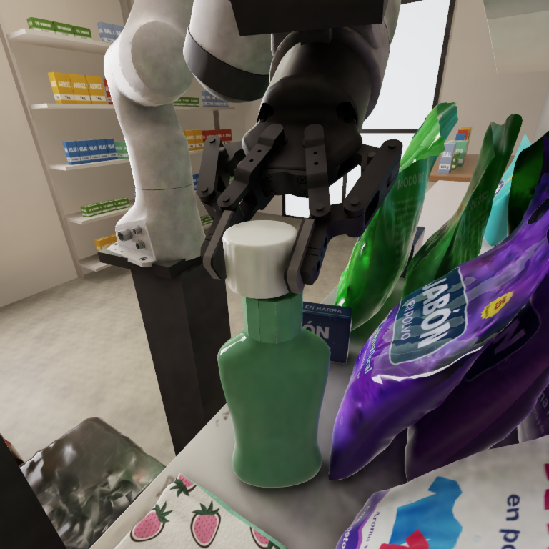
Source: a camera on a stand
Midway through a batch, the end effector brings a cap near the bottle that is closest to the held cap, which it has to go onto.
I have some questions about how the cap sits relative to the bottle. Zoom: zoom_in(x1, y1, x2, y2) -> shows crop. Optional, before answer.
zoom_in(170, 200, 330, 360)
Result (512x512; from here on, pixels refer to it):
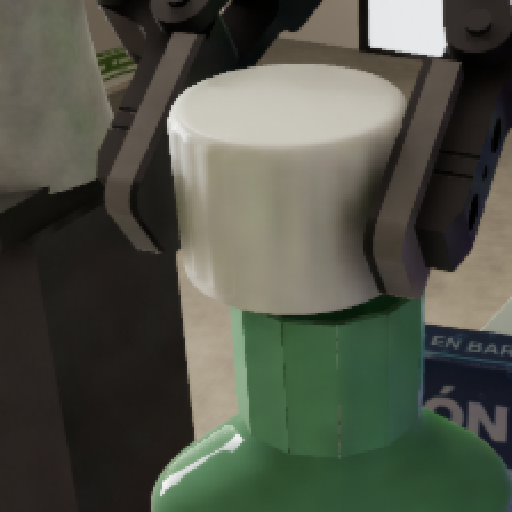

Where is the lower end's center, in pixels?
(297, 256)

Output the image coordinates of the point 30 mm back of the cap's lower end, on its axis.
(288, 109)

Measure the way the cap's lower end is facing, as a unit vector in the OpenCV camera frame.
[0.03, 0.87, 0.49]

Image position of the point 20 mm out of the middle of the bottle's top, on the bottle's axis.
(324, 178)

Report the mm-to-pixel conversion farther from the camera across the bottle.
2.5

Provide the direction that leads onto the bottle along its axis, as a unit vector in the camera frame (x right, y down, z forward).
[0.02, 0.90, 0.43]

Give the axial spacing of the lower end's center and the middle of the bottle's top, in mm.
3.2 mm

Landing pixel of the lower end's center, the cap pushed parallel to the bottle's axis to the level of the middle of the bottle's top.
(297, 271)

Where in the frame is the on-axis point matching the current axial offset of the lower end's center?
(327, 260)

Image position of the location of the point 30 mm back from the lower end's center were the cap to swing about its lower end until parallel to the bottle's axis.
(290, 105)

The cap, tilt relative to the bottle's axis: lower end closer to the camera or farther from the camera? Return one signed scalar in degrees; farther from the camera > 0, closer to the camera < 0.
4

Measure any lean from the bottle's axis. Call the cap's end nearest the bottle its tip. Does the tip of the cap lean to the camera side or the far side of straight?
It leans to the far side, by 4°.

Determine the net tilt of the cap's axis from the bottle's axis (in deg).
4 degrees
